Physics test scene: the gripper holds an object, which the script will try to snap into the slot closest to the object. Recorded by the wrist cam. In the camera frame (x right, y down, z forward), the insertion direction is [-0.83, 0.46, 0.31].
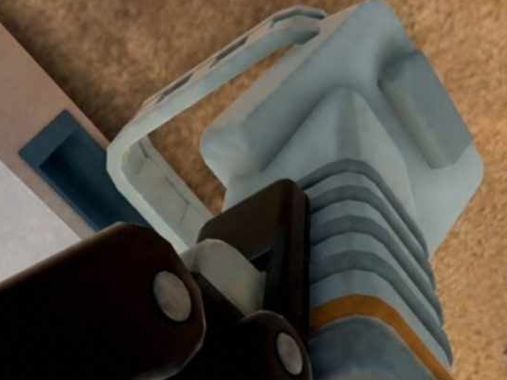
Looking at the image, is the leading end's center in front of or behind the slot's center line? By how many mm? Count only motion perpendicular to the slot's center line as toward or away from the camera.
behind, 9.7 mm

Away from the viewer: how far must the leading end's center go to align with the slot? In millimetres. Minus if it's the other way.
-9.7

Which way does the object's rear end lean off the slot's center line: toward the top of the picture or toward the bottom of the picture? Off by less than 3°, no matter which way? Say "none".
none

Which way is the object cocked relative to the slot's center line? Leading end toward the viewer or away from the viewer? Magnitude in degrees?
toward, 1°

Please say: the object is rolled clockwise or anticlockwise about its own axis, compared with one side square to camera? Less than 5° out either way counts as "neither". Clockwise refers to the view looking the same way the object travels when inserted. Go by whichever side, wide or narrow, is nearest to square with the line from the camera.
anticlockwise

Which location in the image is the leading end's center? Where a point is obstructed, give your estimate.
[183, 228]

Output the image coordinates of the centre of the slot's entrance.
[149, 239]

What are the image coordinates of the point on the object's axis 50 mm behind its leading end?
[311, 153]

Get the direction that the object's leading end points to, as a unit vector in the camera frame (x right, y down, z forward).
[-0.84, 0.46, 0.29]

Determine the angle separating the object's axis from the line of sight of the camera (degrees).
60°

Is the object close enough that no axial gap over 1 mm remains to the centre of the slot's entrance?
no

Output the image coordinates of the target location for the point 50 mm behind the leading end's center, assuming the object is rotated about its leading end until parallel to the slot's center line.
[310, 154]

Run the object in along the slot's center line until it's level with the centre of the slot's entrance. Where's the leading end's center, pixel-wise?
[168, 236]
